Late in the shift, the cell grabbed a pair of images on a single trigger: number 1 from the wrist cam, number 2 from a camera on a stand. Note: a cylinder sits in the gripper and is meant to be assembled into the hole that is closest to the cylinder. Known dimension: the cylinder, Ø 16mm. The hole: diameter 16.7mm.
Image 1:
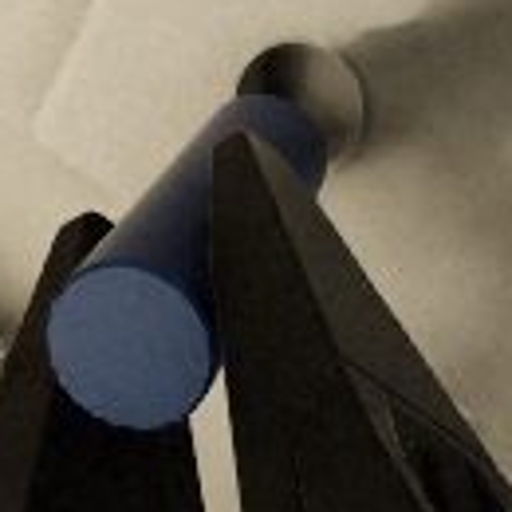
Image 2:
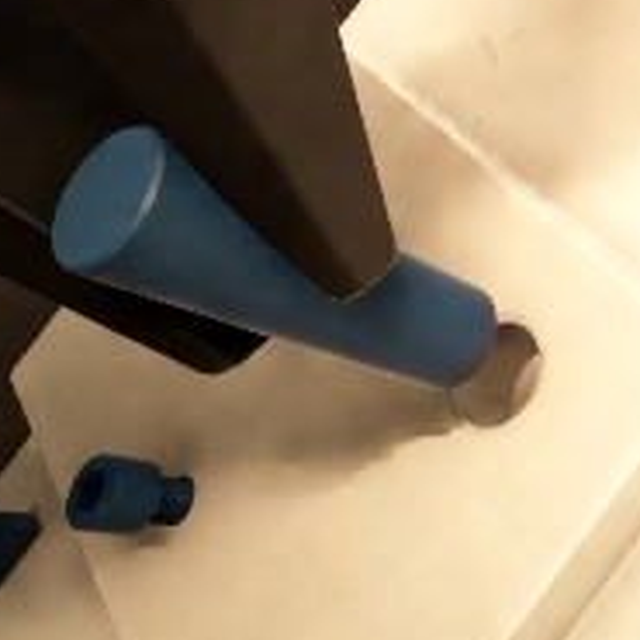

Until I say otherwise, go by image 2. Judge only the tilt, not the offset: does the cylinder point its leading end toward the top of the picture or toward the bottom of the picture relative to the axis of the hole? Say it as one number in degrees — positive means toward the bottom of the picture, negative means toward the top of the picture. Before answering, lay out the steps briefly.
Leading end at (455, 337)
30 mm back along its center line: (272, 263)
If it were straight, that would be at (270, 266)
The difference has a component of 3.2 px toward the top of the picture
At about 8.72 px/mm, that's 3.2 / 8.72 = 0.4 mm
Its back end leans asin(0.4 / 30) = 1° that way, so its leading end points toward the bottom of the picture
=> 1
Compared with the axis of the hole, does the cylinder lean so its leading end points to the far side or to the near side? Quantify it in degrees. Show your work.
Leading end at (455, 337)
30 mm back along its center line: (272, 263)
If it were straight, that would be at (270, 266)
The difference has a component of 1.0 px to the near side
At about 5.06 px/mm, that's 1.0 / 5.06 = 0.2 mm
Its back end leans asin(0.2 / 30) = 0° that way
=> 0°
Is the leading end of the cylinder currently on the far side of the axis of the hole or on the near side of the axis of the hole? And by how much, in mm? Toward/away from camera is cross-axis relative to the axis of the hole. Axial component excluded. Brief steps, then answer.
Image 2: leading end at (455, 337), hole at (496, 374)
Image 1: leading end at (263, 155), hole at (298, 106)
Let g be the gap along the axis, d the offset away from image 2's camera, and s the offset downward in image 2
s ≈ -3.0 mm
In image 2 it looks 7.3 mm out along the axis: 0.7 g + 0.71 d + 0.01 s = 7.3
In image 1 it looks 0.0 mm across the axis (right is positive): 0.91 d - 0.41 s = 0.0
Solving: g = 11.8 mm, d = -1.4 mm
=> 1.4 mm to the near side
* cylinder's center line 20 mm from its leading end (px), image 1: (219, 219)
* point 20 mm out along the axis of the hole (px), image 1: (262, 157)
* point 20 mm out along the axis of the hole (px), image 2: (396, 338)
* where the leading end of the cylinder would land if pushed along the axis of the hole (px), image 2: (509, 358)
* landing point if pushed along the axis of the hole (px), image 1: (285, 125)
